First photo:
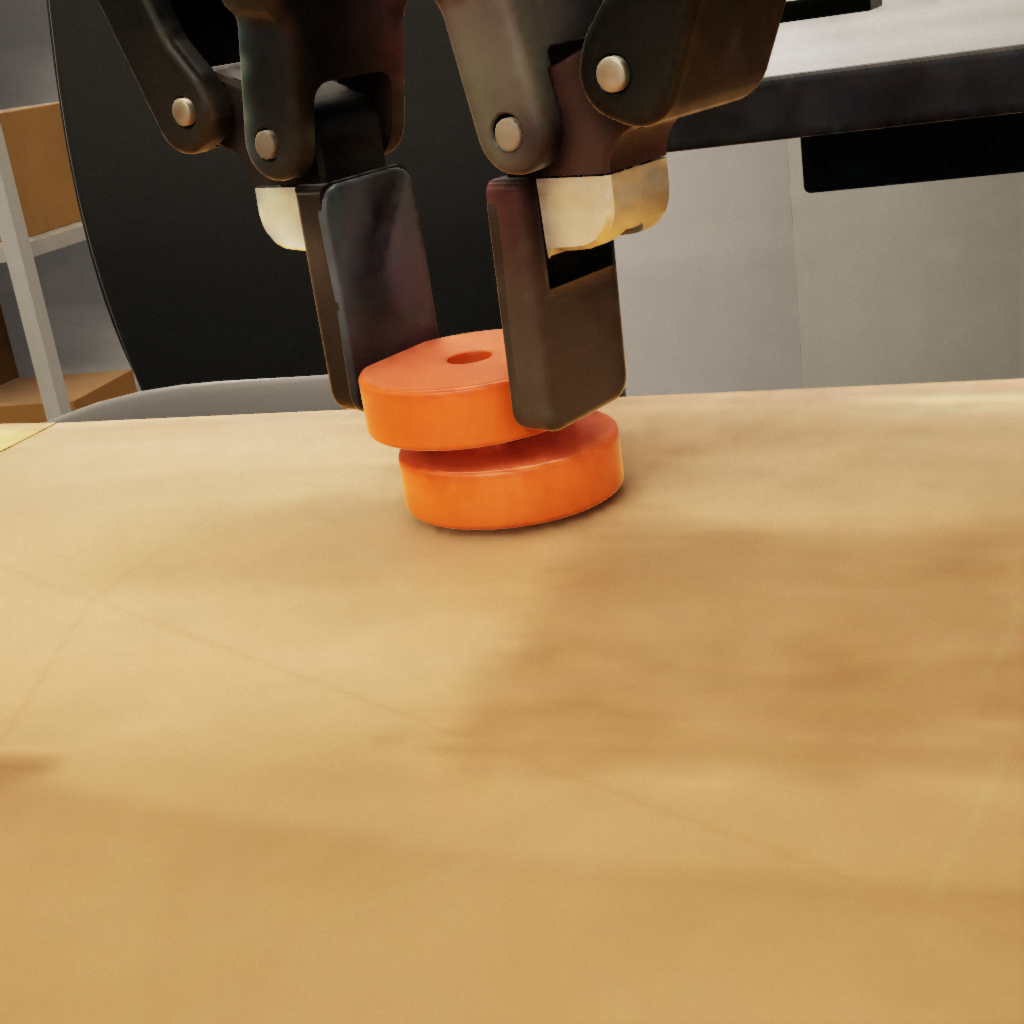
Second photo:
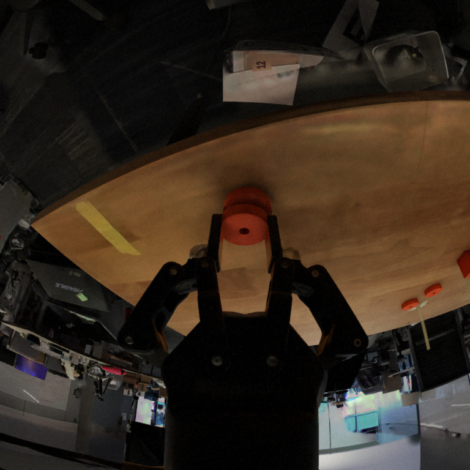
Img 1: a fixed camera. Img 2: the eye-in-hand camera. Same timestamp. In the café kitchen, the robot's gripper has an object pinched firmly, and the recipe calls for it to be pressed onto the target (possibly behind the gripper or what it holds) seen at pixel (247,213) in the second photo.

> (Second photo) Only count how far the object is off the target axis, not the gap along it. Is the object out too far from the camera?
Yes

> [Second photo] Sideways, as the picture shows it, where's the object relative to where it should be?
Too far left

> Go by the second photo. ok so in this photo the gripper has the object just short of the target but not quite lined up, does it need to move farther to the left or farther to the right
farther to the right
